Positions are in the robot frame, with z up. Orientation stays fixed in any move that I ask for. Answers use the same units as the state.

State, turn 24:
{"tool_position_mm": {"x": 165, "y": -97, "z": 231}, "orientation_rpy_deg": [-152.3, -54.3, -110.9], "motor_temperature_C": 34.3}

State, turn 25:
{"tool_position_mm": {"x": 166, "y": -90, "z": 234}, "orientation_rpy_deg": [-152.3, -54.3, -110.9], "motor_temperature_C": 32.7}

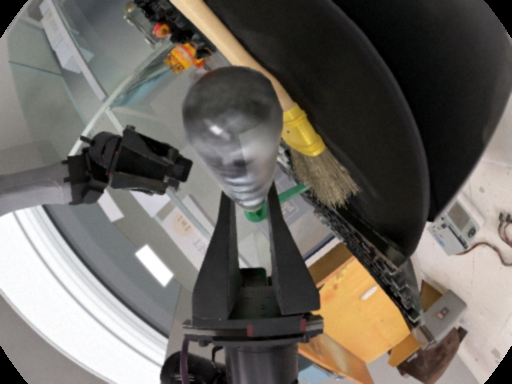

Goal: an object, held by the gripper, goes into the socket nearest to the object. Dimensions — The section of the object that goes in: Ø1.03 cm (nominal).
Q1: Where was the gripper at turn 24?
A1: {"x": 165, "y": -97, "z": 231}
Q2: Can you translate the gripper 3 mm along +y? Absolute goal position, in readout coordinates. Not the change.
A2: {"x": 166, "y": -87, "z": 234}
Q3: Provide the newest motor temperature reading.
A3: 32.7 C
